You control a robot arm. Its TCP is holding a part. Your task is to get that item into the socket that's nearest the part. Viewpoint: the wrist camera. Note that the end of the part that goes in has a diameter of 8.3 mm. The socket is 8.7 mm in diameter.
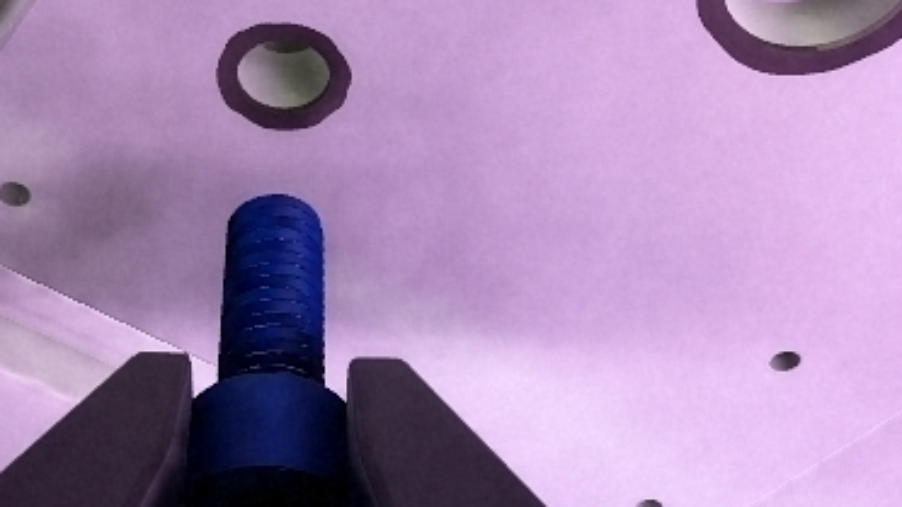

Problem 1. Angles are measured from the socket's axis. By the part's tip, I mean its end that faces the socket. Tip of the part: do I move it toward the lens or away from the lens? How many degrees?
Away from the lens, 2°

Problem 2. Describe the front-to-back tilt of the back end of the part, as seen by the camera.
Leaning away from the camera

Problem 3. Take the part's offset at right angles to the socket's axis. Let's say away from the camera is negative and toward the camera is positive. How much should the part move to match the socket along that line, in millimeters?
+2.6 mm

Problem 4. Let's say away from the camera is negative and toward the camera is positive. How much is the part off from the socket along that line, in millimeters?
-2.6 mm

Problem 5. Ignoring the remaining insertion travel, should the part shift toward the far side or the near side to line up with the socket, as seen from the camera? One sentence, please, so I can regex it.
It should shift toward the near side.
